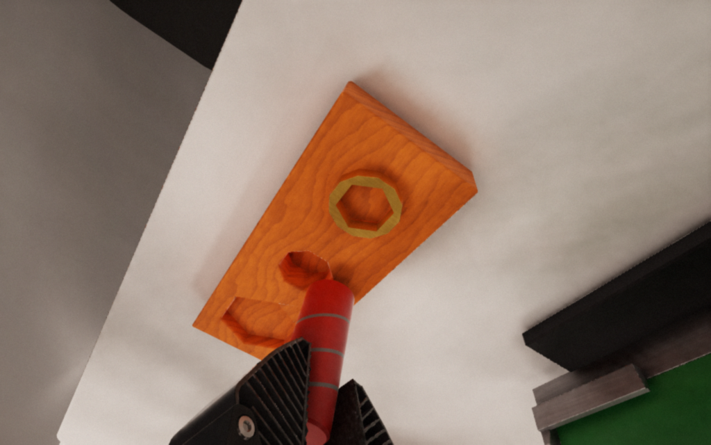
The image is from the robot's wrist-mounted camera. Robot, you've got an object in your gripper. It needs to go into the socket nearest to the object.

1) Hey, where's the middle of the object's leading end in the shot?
(330, 295)
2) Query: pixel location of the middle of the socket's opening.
(305, 272)
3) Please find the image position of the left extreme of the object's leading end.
(307, 288)
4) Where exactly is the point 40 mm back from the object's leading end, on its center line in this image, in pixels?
(311, 369)
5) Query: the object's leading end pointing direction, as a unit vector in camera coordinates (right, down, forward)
[0.13, -0.58, 0.81]
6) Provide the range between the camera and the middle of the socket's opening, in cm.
18.1 cm
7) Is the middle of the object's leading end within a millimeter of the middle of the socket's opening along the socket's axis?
no
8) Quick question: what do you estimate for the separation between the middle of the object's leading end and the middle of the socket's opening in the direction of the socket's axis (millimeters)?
8 mm
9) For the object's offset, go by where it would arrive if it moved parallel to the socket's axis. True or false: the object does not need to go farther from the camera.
True
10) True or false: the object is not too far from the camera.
False
